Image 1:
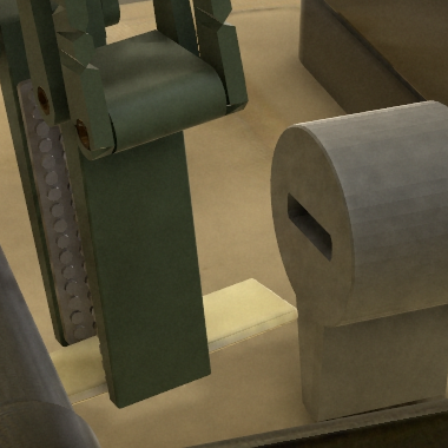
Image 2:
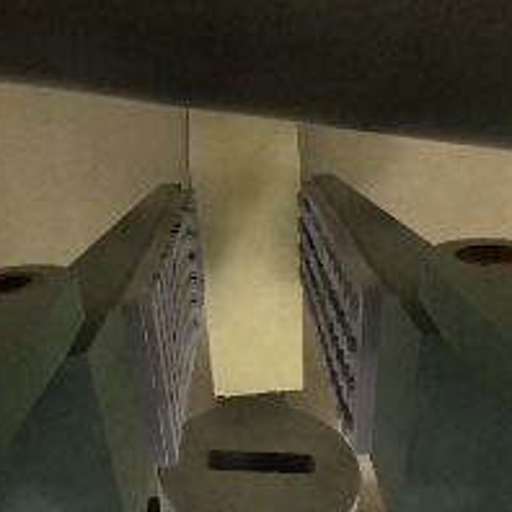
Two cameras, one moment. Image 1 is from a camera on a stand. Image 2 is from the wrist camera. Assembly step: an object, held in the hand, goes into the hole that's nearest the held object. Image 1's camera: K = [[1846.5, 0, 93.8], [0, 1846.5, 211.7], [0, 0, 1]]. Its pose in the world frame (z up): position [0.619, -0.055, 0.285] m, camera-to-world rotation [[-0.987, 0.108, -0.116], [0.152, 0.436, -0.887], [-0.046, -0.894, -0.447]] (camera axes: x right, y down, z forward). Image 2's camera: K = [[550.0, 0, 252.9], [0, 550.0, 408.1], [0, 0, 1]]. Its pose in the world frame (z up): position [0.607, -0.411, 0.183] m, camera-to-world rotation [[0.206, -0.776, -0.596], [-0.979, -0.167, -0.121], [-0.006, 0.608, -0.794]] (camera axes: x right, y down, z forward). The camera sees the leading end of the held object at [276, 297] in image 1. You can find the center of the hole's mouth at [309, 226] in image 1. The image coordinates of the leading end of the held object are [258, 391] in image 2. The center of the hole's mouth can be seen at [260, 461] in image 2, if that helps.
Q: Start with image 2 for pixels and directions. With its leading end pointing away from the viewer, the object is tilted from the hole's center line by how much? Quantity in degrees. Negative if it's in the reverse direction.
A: -6
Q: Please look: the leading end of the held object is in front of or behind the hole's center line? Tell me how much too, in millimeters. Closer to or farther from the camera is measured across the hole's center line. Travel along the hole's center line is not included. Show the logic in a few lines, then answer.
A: Image 2: leading end at [258, 391], hole at [260, 461]
Image 1: leading end at [276, 297], hole at [309, 226]
Let g be the gap along the axis, d the offset away from image 2's camera, and s the offset to the right in image 2
s ≈ -1.7 mm
In image 2 it looks 17.6 mm out along the axis: 0.73 g + 0.68 d + 0.01 s = 17.6
In image 1 it looks 15.1 mm across the axis (down is positive): 0.85 d - 0.53 s = 15.1
Solving: g = 8.6 mm, d = 16.7 mm
Answer: Behind, 16.7 mm
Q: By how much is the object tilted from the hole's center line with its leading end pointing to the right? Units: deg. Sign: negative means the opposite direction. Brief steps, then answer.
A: Leading end at [258, 391]
50 mm back along its center line: [245, 181]
If it were straight, that would be at [273, 186]
The difference has a component of 29.7 px to the left
At about 4.94 px/mm, that's 29.7 / 4.94 = 6.0 mm
Its tail end leans asin(6.0 / 50) = 7° that way, so its leading end points to the right
Answer: 7
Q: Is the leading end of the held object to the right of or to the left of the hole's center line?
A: Left
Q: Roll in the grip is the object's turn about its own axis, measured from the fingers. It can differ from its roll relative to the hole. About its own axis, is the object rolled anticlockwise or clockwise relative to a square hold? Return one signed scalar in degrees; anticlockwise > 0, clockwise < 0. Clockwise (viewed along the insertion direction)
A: 5
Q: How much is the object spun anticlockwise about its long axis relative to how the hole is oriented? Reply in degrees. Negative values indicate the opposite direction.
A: 7
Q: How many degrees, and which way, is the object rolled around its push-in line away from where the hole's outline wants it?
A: 7° counterclockwise.
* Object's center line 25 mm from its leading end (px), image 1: [183, 332]
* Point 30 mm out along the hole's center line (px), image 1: [188, 249]
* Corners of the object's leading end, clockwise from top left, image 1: [253, 275], [298, 306], [301, 320], [255, 289]
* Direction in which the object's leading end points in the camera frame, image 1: [0.90, -0.31, 0.30]
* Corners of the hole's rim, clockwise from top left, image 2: [206, 449], [313, 454], [315, 474], [204, 469]
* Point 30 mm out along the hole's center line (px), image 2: [269, 354]
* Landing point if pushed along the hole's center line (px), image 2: [256, 417]
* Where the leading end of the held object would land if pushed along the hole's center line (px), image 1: [310, 290]
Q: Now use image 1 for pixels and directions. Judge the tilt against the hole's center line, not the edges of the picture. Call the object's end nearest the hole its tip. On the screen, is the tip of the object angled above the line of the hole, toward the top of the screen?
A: Yes
